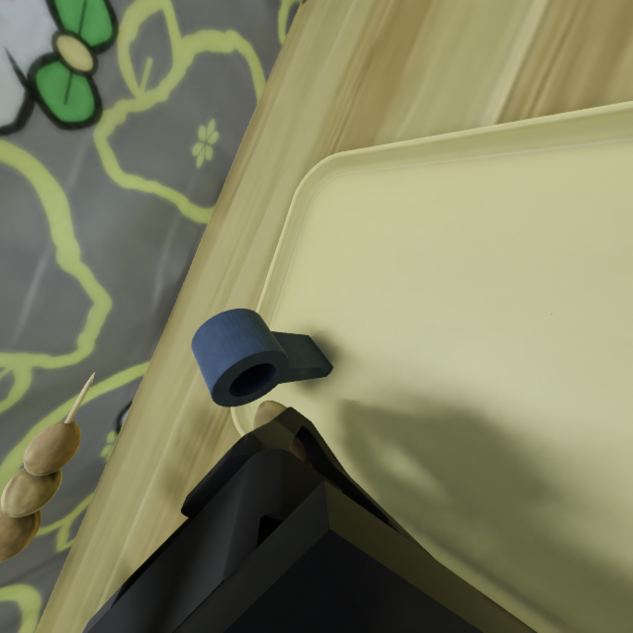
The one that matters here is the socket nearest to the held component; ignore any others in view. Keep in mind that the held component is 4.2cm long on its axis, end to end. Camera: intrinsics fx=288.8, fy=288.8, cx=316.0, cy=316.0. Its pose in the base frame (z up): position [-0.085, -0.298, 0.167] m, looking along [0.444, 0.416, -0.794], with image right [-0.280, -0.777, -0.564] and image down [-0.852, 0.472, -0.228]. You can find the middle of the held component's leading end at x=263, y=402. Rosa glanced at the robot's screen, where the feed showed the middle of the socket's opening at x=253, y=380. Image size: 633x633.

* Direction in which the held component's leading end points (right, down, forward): [-0.51, -0.69, 0.51]
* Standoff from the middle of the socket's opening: 11.3 mm
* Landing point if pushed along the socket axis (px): x=253, y=384

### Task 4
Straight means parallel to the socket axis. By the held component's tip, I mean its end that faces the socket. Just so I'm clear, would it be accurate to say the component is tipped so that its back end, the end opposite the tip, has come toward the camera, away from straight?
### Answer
No

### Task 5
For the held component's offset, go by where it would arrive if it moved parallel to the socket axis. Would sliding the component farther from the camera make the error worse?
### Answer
Yes

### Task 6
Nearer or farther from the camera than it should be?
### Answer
farther

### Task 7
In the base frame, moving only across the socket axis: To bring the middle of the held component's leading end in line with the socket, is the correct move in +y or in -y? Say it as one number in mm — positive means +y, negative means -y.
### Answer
-3.1

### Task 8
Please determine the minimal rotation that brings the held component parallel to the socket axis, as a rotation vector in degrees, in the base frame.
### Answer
[-1, 2, 4]

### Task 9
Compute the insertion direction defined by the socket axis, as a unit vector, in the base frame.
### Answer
[0.94, 0.35, 0.00]

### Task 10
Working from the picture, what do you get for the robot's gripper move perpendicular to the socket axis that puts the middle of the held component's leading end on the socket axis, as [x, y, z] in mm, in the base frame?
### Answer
[1.2, -3.1, 3.0]
